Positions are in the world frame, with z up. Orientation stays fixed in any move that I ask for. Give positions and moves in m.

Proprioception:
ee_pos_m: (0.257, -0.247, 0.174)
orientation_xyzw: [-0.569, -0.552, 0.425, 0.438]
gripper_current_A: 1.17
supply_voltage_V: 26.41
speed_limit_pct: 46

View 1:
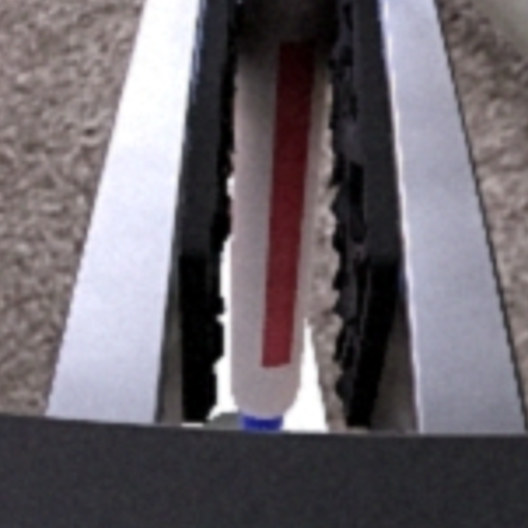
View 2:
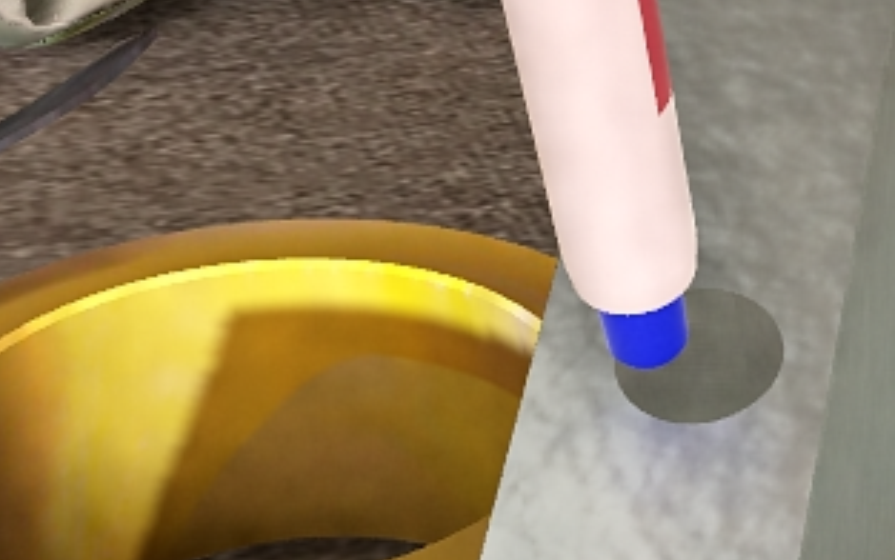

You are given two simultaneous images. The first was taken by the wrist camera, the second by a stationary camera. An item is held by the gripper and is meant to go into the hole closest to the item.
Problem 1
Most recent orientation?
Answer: [-0.569, -0.552, 0.425, 0.438]
